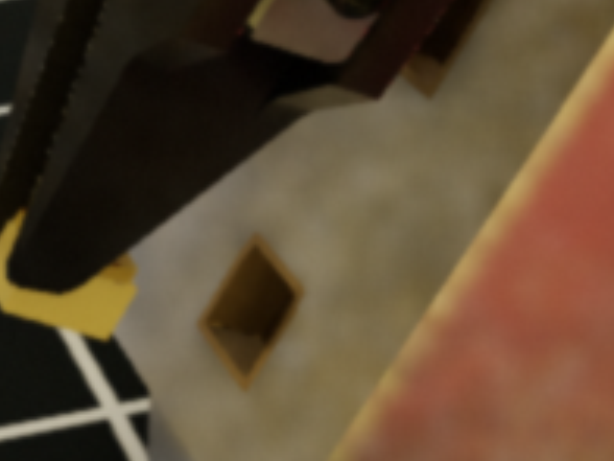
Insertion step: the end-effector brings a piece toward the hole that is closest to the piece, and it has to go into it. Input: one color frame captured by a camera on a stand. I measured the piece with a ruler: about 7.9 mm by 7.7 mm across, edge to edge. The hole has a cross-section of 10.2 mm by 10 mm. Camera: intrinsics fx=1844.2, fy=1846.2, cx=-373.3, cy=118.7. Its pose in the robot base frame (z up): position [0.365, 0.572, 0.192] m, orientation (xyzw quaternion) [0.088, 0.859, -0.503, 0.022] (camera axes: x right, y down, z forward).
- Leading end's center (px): (111, 286)
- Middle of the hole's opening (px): (249, 309)
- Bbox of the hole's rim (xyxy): [204, 241, 298, 379]
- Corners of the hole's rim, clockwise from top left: (253, 241), (298, 296), (245, 379), (204, 322)
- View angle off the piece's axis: 58°
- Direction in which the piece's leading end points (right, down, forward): [0.92, 0.27, 0.28]
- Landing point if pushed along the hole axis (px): (251, 326)
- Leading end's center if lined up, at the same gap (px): (110, 269)

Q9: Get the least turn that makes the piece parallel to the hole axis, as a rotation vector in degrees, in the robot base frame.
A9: [0, 0, 0]

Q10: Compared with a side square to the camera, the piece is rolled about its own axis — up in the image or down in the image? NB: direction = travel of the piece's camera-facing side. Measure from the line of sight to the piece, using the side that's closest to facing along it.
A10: Down

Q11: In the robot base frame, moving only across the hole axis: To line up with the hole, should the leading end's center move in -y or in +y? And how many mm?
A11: -y, 1.5 mm

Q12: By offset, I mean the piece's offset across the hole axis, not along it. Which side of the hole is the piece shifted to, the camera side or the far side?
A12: The camera side, 1.0 mm.

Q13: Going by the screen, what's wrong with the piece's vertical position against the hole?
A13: It's low
